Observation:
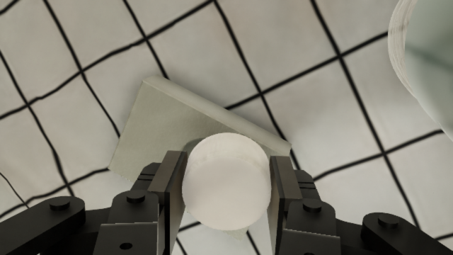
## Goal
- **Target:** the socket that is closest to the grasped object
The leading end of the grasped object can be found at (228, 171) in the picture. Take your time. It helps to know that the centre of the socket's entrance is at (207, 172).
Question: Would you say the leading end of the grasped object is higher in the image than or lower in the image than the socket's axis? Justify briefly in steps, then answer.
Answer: Leading end at (228, 171), socket at (207, 172)
Gap along the axis ≈ 27.7 mm
Pushed straight in, it lands at (242, 148)
Its miss has a component of 26.3 px toward the top of the picture
Scale that way ≈ 2.13 px/mm
Offset = 26.3 / 2.13 = 12.3 mm
Answer: higher
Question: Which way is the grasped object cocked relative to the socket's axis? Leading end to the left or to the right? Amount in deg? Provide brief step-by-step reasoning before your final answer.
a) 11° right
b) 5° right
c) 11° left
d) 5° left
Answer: Leading end at (228, 171)
10 mm back along its center line: (227, 184)
If it were straight, that would be at (221, 181)
The difference has a component of 5.2 px to the right
At about 2.76 px/mm, that's 5.2 / 2.76 = 1.9 mm
Its tail end leans asin(1.9 / 10) = 11° that way, so its leading end points to the left
Answer: c
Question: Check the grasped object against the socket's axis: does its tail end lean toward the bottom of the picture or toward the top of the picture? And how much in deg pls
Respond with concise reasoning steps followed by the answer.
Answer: Leading end at (228, 171)
10 mm back along its center line: (227, 184)
If it were straight, that would be at (221, 181)
The difference has a component of 2.8 px toward the bottom of the picture
At about 2.63 px/mm, that's 2.8 / 2.63 = 1.1 mm
Its tail end leans asin(1.1 / 10) = 6° that way, so its leading end points toward the top of the picture
Answer: down, 6°
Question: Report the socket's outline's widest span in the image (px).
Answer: 71 px
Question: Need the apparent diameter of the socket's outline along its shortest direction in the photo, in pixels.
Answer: 64 px
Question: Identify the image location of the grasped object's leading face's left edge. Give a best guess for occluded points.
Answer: (186, 171)
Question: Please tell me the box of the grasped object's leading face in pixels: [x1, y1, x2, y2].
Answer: [186, 132, 269, 206]
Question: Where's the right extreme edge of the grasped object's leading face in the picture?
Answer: (270, 170)
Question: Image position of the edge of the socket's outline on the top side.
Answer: (206, 137)
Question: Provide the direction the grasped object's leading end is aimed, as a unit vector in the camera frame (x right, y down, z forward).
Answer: [0.04, -0.37, 0.93]
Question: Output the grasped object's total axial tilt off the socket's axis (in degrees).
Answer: 12°
